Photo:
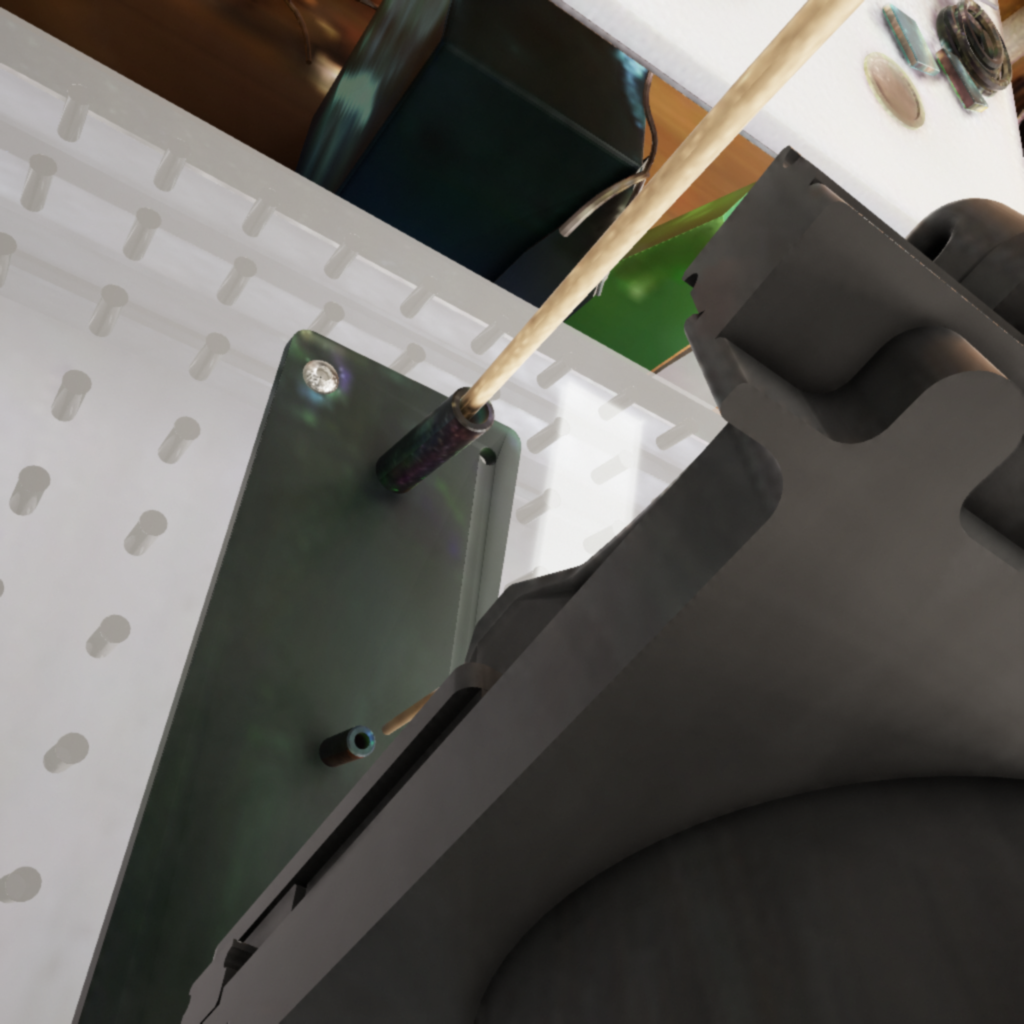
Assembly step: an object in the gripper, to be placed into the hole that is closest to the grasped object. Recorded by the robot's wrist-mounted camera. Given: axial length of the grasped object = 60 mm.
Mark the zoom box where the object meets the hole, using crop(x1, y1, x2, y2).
crop(340, 680, 450, 790)
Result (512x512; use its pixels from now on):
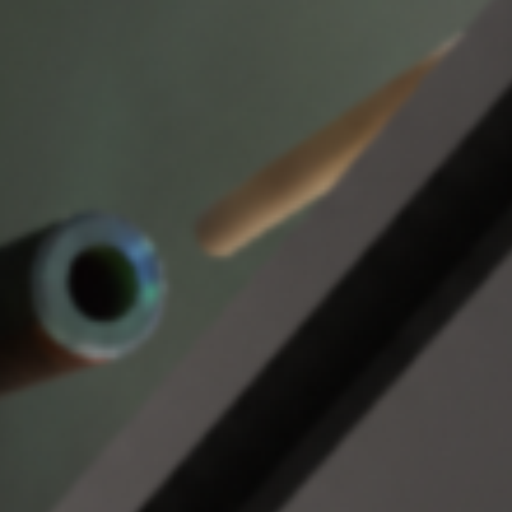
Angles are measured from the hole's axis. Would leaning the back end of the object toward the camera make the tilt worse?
No
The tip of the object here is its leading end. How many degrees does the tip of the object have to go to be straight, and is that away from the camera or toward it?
2°, away from the camera
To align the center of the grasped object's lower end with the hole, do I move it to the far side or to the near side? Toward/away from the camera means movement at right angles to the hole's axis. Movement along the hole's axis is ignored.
Near side
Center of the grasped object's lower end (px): [214, 232]
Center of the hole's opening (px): [102, 283]
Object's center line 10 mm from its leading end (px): [318, 163]
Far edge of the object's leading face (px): [235, 224]
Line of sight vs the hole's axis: 27°
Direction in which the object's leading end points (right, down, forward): [-0.53, 0.45, 0.71]
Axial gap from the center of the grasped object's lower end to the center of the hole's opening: 0.0025 m
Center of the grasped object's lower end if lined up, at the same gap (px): [127, 273]
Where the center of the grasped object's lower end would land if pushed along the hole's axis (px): [189, 242]
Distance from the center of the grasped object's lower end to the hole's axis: 0.0047 m
